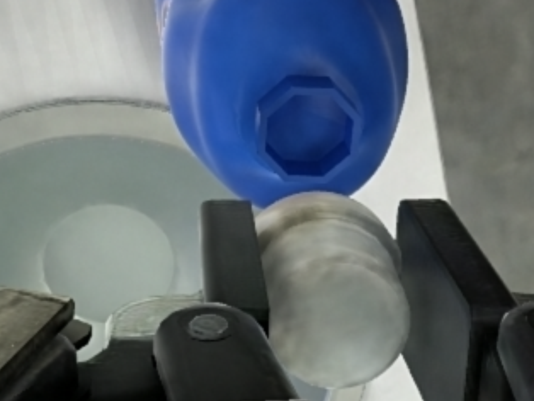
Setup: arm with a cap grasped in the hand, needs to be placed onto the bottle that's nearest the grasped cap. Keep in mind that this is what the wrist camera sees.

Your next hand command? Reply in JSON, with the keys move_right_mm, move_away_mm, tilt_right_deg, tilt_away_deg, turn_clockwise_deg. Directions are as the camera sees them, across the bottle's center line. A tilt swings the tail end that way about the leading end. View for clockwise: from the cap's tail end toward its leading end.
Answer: {"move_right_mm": 5.9, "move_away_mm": -5.4, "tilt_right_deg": -3, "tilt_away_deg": 7, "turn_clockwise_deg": 0}
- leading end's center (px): (314,268)
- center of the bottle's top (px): (309,136)
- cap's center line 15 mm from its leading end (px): (329,302)
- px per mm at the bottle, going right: 5.5
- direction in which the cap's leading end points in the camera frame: [0.02, -0.23, 0.97]
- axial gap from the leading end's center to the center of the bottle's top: 40.5 mm
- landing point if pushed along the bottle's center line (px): (286,172)
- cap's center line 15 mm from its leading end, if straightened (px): (327,315)
